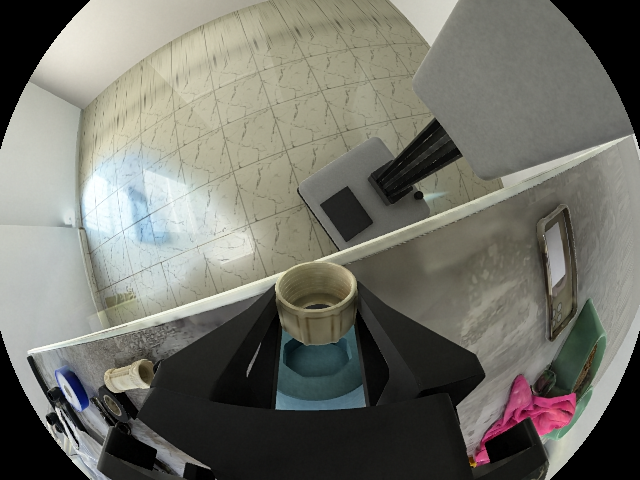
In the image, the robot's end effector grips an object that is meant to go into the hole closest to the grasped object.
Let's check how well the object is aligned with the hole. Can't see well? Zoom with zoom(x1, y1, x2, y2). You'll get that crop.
zoom(250, 250, 420, 420)
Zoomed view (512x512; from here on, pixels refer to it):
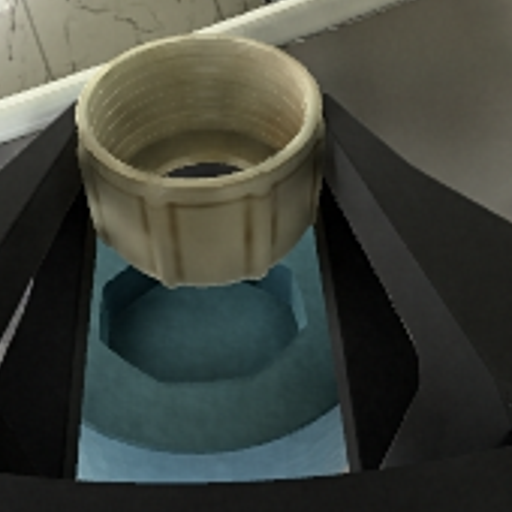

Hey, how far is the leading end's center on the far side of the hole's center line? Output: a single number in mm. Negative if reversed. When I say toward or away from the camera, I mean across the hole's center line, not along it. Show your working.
Leading end at [206, 209], hole at [200, 305]
Gap along the axis ≈ 28.3 mm
Pushed straight in, it lands at [213, 319]
Its miss has a component of 14.4 px nearer to the camera
Scale that way ≈ 3.44 px/mm
Offset = 14.4 / 3.44 = 4.2 mm
So: -4.2

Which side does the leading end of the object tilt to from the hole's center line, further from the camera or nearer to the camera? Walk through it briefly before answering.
Leading end at [206, 209]
20 mm back along its center line: [199, 123]
If it were straight, that would be at [199, 110]
The difference has a component of 11.2 px nearer to the camera
At about 3.05 px/mm, that's 11.2 / 3.05 = 3.7 mm
Its rear end leans asin(3.7 / 20) = 11° that way, so its leading end points further from the camera
So: Further
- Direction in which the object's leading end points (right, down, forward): [0.05, 0.88, 0.47]
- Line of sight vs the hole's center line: 45°
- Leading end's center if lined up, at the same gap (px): [192, 196]
